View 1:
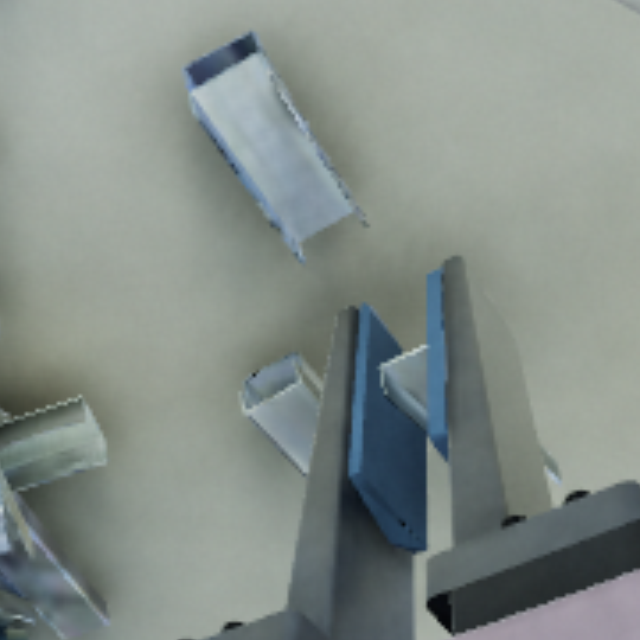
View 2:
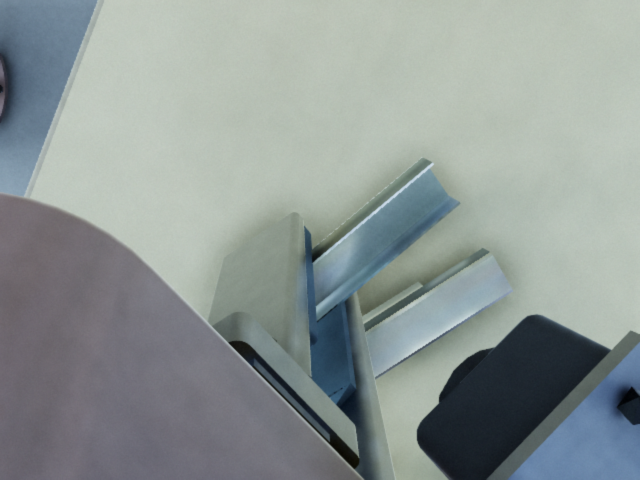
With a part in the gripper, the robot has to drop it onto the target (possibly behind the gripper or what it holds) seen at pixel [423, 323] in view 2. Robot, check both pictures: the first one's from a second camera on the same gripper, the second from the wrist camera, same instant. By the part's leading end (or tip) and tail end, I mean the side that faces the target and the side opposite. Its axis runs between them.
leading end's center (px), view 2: (351, 246)

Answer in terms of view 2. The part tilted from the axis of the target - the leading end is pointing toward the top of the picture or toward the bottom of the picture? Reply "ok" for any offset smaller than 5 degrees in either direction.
up

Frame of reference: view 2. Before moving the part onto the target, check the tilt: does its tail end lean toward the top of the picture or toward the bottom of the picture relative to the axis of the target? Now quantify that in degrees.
8.1 degrees down

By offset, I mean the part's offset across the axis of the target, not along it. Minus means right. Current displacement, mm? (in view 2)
21.1 mm

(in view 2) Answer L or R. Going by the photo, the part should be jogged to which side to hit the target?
R
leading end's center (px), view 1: (475, 416)
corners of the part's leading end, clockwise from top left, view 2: (251, 298), (421, 156), (448, 196), (284, 334)
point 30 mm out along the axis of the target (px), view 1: (374, 584)
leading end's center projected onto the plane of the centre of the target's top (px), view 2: (343, 237)
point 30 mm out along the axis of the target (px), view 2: (462, 364)
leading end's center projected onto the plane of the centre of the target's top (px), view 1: (454, 374)

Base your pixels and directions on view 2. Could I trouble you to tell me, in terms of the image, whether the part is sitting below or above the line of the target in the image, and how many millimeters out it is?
Above, 22.9 mm
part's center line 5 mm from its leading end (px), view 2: (358, 253)
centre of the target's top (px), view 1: (331, 463)
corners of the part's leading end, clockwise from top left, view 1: (377, 366), (443, 336), (556, 458), (501, 480)
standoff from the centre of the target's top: 11.5 mm

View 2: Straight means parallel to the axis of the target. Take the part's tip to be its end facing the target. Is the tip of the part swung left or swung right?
It's swung left.

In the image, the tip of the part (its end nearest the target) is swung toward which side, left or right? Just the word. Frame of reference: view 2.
left

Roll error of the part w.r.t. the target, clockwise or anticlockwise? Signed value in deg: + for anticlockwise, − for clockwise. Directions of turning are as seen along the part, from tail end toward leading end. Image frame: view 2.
6.9

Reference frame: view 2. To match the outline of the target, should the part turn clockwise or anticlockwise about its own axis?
clockwise

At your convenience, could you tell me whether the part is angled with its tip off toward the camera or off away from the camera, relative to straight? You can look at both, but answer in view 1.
Toward

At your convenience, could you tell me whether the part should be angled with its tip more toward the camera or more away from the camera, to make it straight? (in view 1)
Away

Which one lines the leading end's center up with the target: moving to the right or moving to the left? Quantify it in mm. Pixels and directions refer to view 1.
29.1 mm left

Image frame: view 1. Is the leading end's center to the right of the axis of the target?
yes
